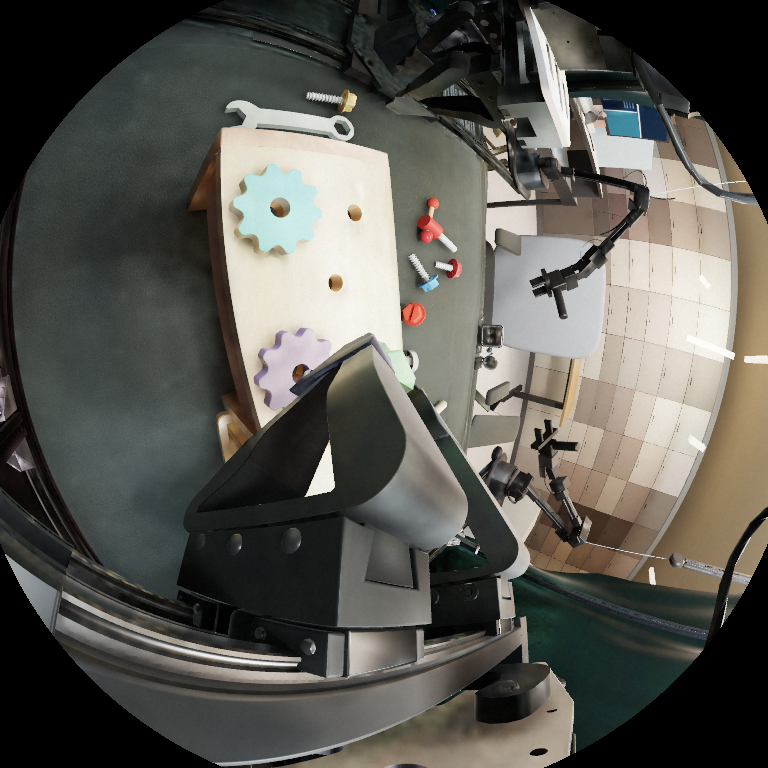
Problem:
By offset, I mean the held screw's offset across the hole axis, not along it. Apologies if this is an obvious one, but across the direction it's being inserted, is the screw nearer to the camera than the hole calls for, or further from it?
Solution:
nearer
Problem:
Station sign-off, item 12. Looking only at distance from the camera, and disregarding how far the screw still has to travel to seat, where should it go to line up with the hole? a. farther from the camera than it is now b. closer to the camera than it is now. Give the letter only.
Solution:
a
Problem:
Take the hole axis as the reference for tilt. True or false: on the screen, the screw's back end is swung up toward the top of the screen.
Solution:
True
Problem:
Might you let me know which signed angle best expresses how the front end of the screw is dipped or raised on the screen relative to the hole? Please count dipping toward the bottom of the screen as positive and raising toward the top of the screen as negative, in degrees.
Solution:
+10.7°
